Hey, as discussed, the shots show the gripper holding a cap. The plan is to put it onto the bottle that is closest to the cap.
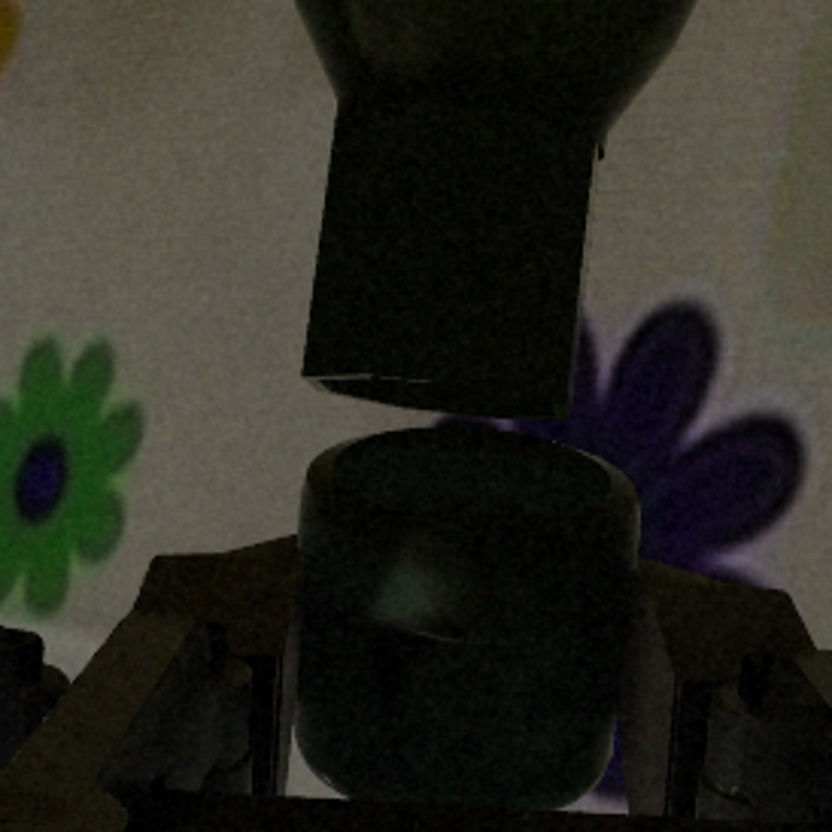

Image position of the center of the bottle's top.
[438, 398]
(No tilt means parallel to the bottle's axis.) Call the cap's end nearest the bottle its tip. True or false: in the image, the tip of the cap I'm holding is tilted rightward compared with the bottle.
False
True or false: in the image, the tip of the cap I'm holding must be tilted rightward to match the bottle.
True
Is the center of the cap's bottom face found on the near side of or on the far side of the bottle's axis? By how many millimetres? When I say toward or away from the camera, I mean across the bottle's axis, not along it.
Can't tell exactly from this view: probably between 3.0 mm to the near side and 8.0 mm to the far side. I'd look again from closer, or from another side.
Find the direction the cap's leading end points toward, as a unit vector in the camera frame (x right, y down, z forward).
[0.07, -0.97, -0.25]
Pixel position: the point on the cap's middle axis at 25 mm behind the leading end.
[454, 718]
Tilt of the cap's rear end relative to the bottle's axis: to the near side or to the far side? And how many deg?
Far side, 25°
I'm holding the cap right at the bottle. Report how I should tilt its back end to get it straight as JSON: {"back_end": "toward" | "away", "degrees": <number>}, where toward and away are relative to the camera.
{"back_end": "toward", "degrees": 25}
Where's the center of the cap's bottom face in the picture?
[472, 472]
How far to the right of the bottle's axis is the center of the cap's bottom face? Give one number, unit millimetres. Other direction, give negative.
4.0
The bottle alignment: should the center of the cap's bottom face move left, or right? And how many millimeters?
Left, 4.0 mm
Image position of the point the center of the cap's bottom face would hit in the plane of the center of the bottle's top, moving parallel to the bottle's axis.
[481, 403]
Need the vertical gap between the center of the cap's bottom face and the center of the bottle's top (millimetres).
6.6 mm
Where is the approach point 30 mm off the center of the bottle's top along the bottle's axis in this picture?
[399, 722]
